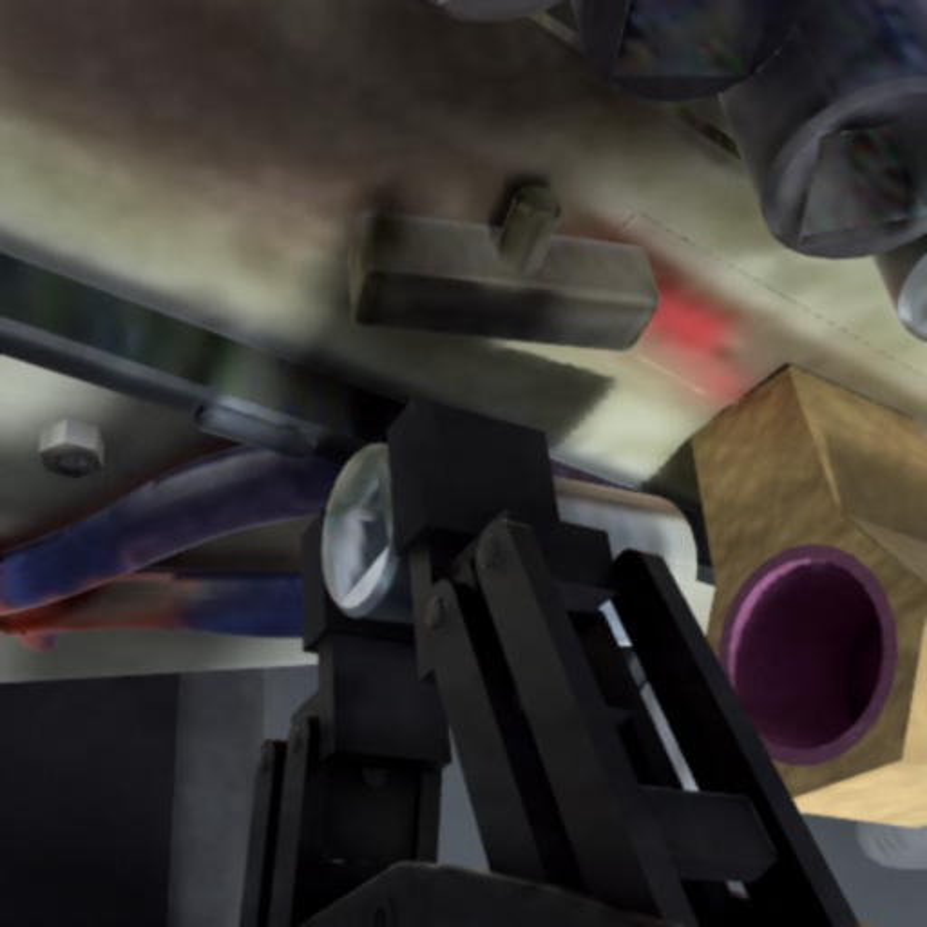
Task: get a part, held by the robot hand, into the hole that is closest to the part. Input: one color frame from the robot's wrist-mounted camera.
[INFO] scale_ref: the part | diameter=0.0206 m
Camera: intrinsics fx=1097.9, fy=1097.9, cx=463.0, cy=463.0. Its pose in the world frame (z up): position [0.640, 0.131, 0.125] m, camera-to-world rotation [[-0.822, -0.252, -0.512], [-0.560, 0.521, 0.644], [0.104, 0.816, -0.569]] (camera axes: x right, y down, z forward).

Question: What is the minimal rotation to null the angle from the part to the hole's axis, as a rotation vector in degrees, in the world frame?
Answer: [0, 4, -4]
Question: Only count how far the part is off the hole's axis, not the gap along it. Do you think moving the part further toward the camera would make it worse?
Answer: No
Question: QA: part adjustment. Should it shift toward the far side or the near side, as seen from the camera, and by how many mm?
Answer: Near side, 10.1 mm
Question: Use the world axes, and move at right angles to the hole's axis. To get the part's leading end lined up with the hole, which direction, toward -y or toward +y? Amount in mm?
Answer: 4.8 mm -y
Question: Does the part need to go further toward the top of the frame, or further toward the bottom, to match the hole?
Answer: Further toward the bottom
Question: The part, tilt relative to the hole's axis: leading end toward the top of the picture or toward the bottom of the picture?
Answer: up
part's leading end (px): (648, 571)
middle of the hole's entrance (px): (800, 652)
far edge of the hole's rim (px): (731, 632)
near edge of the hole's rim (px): (880, 674)
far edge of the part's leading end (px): (602, 560)
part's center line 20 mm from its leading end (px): (530, 554)
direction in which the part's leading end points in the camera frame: [0.85, 0.16, 0.51]
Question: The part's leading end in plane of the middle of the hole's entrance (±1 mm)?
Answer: no
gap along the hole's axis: 21.8 mm
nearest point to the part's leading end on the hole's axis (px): (689, 624)
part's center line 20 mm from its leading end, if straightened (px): (534, 540)
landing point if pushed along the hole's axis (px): (756, 601)
